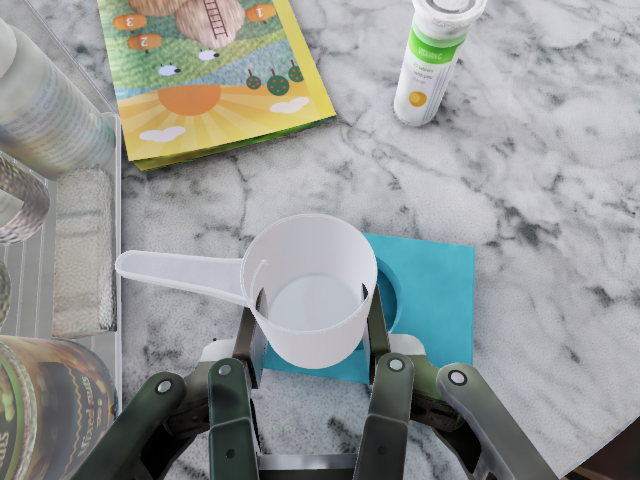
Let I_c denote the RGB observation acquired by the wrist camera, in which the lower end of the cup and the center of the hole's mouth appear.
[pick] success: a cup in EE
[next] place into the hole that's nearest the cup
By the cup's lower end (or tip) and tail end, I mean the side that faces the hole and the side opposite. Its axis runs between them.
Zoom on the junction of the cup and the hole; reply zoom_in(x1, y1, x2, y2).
zoom_in(130, 150, 460, 480)
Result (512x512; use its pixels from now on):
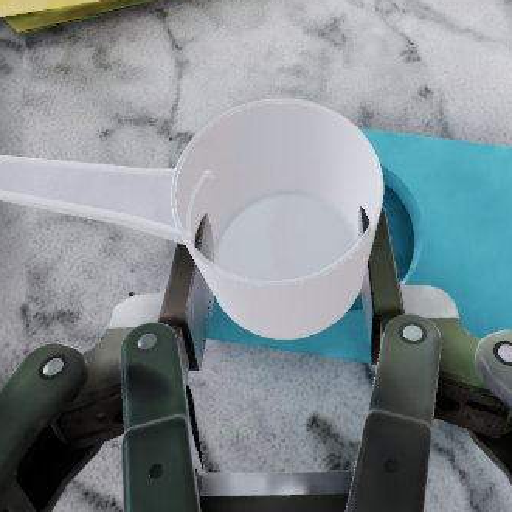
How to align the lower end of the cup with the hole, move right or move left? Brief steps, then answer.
Lower end at [287, 261], hole at [344, 230]
Gap along the axis ≈ 16.0 mm
Pushed straight in, it lands at [289, 267]
Its miss has a component of 55.7 px left
Scale that way ≈ 3.2 px/mm
Offset = 55.7 / 3.2 = 17.4 mm
=> right
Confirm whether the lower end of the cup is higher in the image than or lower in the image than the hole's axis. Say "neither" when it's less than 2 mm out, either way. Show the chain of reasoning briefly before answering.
Lower end at [287, 261], hole at [344, 230]
Gap along the axis ≈ 16.0 mm
Pushed straight in, it lands at [289, 267]
Its miss has a component of 37.1 px down in the image
Scale that way ≈ 3.22 px/mm
Offset = 37.1 / 3.22 = 11.5 mm
=> lower
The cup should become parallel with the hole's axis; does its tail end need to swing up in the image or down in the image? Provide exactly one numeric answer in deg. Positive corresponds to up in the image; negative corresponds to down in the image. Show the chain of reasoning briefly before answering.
Lower end at [287, 261]
30 mm back along its center line: [281, 217]
If it were straight, that would be at [282, 246]
The difference has a component of 29.8 px up in the image
At about 4.15 px/mm, that's 29.8 / 4.15 = 7.2 mm
Its tail end leans asin(7.2 / 30) = 14° that way, so its lower end points down in the image
=> -14
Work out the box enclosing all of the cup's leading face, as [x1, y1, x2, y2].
[210, 192, 365, 340]
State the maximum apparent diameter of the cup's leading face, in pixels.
156 px
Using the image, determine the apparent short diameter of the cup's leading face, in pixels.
148 px
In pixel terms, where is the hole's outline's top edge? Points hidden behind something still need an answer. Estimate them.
[342, 154]
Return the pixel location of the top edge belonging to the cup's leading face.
[288, 191]
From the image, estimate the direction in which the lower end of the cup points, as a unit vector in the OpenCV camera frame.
[0.04, 0.53, 0.85]
